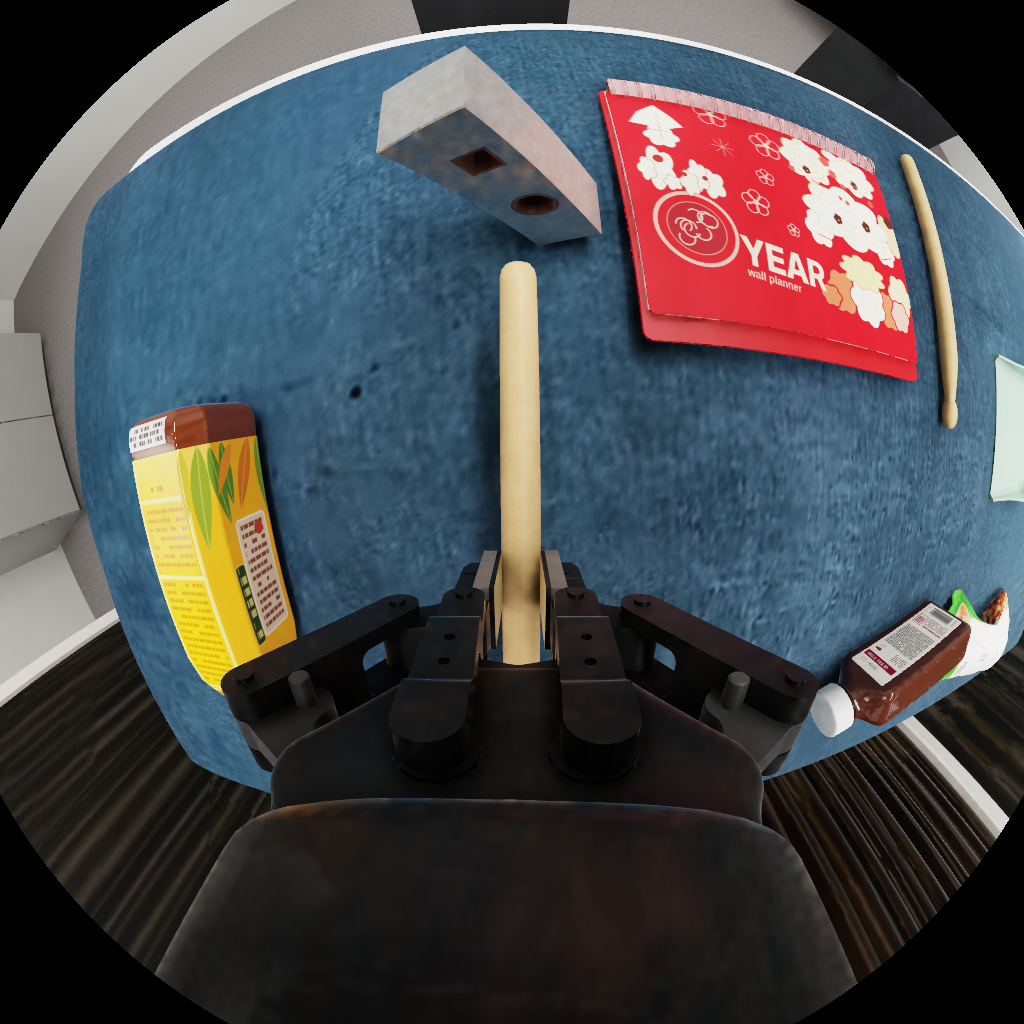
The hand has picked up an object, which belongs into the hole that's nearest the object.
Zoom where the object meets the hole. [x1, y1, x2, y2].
[340, 190, 650, 500]
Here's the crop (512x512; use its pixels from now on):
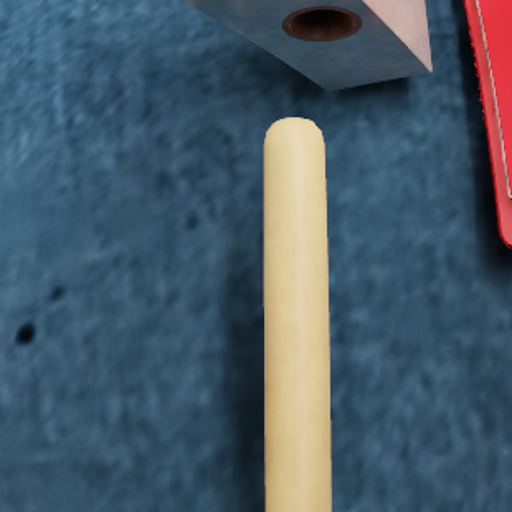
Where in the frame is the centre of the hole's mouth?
(322, 24)
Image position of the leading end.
(293, 120)
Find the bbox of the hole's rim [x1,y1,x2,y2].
[289, 9, 354, 38]
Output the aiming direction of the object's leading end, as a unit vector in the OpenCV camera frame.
[-0.01, -0.97, -0.24]
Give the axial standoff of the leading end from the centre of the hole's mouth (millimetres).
30.1
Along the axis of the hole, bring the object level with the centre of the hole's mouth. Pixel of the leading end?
(288, 8)
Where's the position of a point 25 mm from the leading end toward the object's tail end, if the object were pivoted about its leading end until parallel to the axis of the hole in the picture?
(298, 225)
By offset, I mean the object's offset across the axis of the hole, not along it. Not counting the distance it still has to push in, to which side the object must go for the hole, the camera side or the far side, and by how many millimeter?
To the far side, 8.8 mm.
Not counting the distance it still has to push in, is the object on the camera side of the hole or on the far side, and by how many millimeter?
On the camera side, 8.8 mm.
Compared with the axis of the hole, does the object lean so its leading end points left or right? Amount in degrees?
1.4° right
